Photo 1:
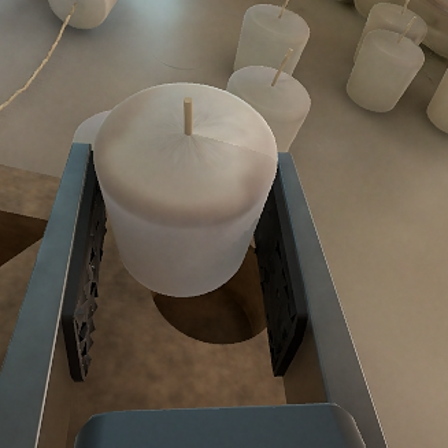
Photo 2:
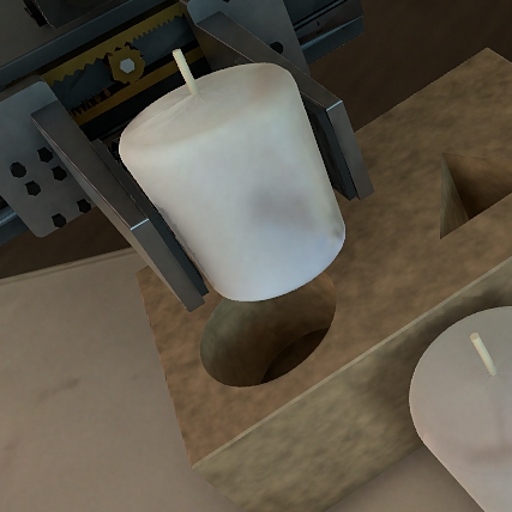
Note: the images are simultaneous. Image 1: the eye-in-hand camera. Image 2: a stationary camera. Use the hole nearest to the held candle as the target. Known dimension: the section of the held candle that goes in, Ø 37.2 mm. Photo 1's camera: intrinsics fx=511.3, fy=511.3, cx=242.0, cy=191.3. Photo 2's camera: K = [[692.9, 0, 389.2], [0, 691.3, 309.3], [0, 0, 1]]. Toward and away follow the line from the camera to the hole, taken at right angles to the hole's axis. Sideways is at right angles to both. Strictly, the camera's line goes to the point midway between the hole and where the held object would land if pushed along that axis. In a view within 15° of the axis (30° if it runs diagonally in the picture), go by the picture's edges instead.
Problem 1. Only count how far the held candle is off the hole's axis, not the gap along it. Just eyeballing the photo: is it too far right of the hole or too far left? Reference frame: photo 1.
It's too far left.

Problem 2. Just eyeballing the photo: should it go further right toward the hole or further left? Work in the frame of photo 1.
It should go further right.

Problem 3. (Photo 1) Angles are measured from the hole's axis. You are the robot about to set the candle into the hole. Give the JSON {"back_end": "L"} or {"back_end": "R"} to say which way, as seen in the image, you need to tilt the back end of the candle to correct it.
{"back_end": "R"}

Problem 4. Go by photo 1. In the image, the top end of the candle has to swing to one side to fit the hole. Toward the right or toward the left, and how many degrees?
Toward the right, 6°

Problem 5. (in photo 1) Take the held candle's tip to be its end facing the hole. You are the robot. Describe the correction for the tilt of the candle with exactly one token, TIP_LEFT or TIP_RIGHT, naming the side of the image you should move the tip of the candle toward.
TIP_LEFT

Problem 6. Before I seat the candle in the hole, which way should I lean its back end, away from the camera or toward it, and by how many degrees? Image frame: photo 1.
Away from the camera, by 9 degrees.

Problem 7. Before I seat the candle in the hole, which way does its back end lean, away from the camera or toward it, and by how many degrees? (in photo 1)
Toward the camera, by 9 degrees.

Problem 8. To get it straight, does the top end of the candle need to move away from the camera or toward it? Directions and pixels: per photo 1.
Away
